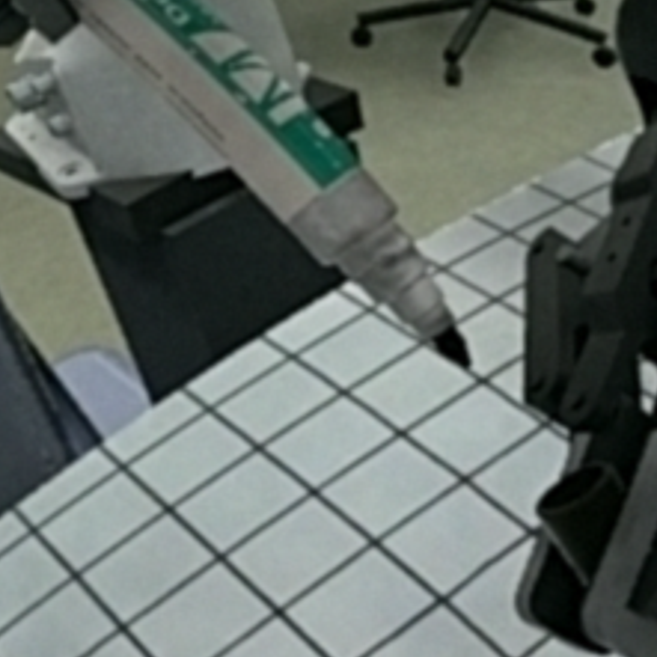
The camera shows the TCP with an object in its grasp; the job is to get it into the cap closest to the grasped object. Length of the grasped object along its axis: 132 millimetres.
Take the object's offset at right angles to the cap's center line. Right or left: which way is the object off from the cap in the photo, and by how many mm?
Left, 2.4 mm

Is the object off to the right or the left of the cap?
It's off to the left.

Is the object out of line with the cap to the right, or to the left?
left

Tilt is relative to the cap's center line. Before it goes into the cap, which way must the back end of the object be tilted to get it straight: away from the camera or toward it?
The back end must be tilted 2° toward the camera.

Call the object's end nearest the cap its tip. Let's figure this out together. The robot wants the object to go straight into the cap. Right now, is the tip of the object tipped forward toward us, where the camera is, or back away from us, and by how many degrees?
Forward toward us, 2 degrees.
